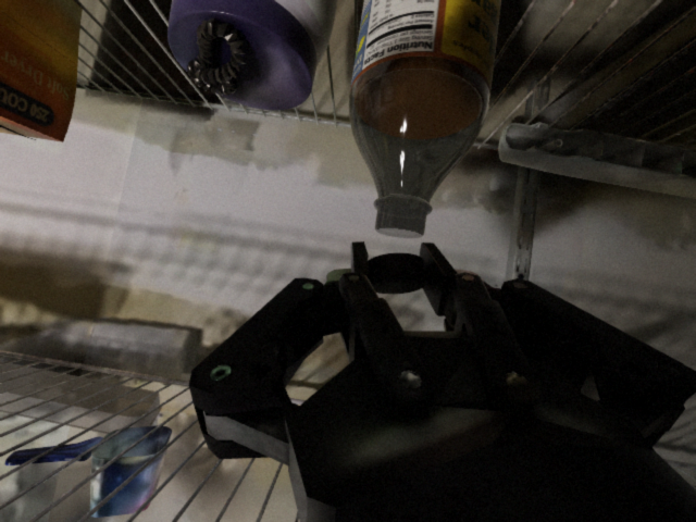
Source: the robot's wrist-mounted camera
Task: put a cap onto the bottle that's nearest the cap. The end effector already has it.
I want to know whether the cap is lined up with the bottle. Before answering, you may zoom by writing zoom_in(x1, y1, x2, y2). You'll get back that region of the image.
zoom_in(340, 200, 450, 310)
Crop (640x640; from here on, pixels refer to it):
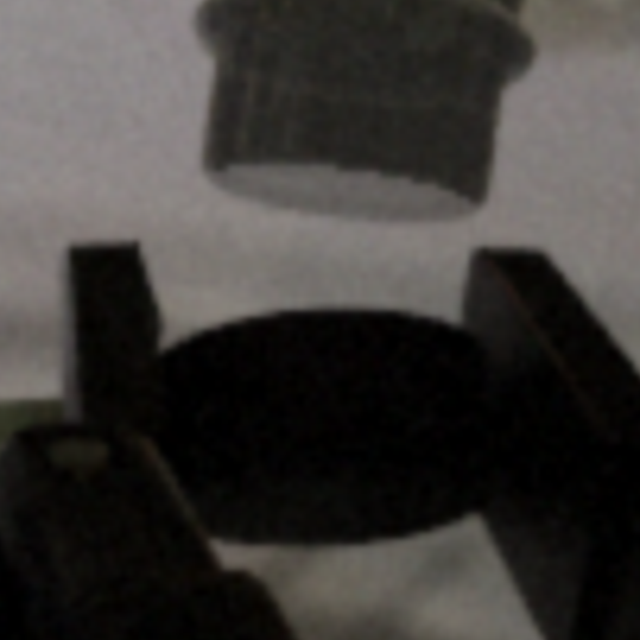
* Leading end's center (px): (315, 370)
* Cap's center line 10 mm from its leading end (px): (322, 477)
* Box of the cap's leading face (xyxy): [146, 306, 486, 424]
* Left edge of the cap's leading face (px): (146, 376)
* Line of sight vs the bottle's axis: 79.1 degrees
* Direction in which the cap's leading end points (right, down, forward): [-0.01, -0.93, 0.36]
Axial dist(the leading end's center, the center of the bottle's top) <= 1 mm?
No
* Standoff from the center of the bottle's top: 14 mm
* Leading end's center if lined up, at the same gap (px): (313, 361)
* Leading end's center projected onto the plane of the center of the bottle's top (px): (339, 212)
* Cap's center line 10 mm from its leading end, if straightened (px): (298, 480)
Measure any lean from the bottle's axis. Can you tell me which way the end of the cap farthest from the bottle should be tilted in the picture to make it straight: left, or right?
Left
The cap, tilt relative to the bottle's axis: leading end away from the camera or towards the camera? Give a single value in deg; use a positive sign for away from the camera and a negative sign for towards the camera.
+15.1
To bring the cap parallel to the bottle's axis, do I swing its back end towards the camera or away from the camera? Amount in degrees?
Away, 15.1 degrees
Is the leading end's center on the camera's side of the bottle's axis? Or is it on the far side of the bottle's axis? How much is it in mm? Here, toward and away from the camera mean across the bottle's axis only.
Hard to tell from this view: probably between 2 mm to the far side and 14 mm to the far side. I'd look again from closer, or from another side.
